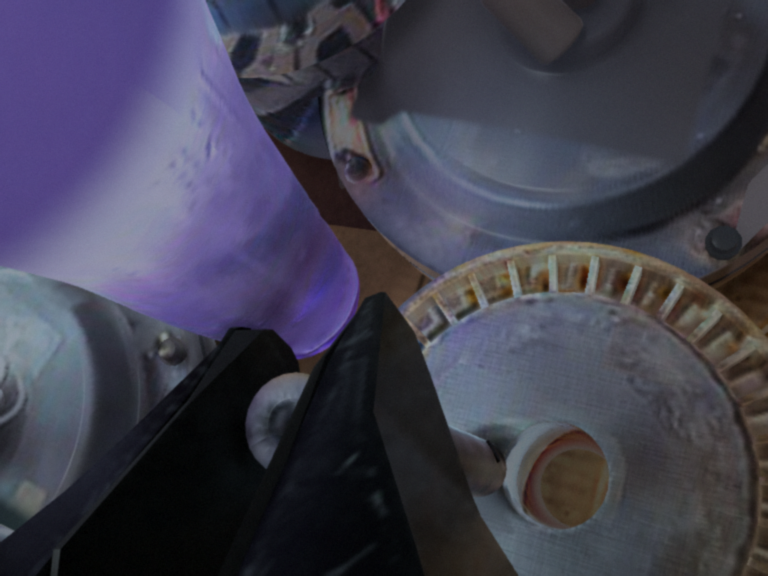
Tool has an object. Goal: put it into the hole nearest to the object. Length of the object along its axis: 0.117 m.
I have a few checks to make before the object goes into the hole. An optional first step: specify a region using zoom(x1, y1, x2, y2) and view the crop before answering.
zoom(280, 156, 700, 576)
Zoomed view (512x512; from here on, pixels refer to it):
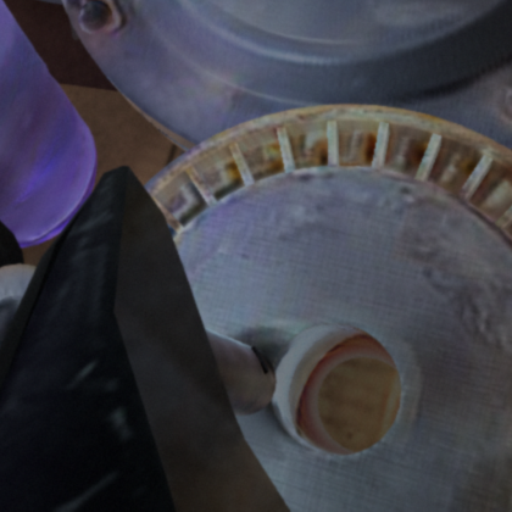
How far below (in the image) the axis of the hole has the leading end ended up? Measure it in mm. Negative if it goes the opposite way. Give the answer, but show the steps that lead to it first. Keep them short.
Leading end at [242, 380], hole at [334, 388]
Gap along the axis ≈ 14.3 mm
Pushed straight in, it lands at [254, 384]
Its miss has a component of 5.1 px up in the image
Scale that way ≈ 4.79 px/mm
Offset = 5.1 / 4.79 = 1.1 mm
So: -1.1
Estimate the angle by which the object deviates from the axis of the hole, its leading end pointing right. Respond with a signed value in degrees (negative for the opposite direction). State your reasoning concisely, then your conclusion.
Leading end at [242, 380]
10 mm back along its center line: [232, 378]
If it were straight, that would be at [232, 377]
The difference has a component of 0.1 px right
At about 5.08 px/mm, that's 0.1 / 5.08 = 0.0 mm
Its tail end leans asin(0.0 / 10) = 0° that way
So: 0
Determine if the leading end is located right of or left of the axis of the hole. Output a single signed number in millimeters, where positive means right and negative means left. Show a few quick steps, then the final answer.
Leading end at [242, 380], hole at [334, 388]
Gap along the axis ≈ 14.3 mm
Pushed straight in, it lands at [254, 384]
Its miss has a component of 79.2 px left
Scale that way ≈ 4.69 px/mm
Offset = 79.2 / 4.69 = 16.9 mm
So: -16.9
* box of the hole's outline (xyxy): [269, 323, 401, 455]
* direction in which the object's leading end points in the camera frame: [0.29, 0.25, 0.92]
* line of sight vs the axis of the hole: 6 degrees
